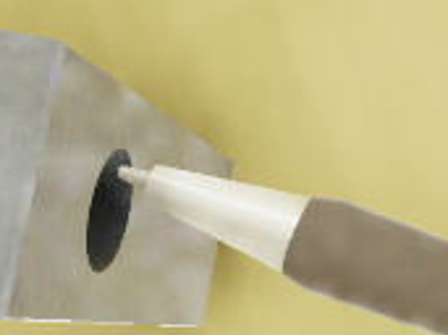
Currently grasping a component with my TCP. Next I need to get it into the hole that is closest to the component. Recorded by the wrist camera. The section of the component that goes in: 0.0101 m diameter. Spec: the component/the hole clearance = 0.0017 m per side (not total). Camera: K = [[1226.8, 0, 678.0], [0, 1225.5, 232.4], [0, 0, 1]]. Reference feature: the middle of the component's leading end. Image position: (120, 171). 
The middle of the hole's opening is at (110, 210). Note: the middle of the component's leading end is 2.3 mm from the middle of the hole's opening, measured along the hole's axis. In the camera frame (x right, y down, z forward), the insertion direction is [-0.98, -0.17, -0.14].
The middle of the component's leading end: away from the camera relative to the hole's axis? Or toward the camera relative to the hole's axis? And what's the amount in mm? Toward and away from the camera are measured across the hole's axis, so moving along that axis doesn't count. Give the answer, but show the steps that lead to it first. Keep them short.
Leading end at (120, 171), hole at (110, 210)
Gap along the axis ≈ 2.3 mm
Pushed straight in, it lands at (96, 167)
Its miss has a component of 21.8 px toward the camera
Scale that way ≈ 3.14 px/mm
Offset = 21.8 / 3.14 = 6.9 mm
Answer: 6.9 mm toward
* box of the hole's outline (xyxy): [86, 147, 133, 273]
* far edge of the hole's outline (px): (129, 212)
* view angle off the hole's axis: 73 deg
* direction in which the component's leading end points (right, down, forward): [-0.93, -0.35, -0.13]
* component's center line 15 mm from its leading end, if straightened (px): (271, 198)
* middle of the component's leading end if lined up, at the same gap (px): (133, 214)
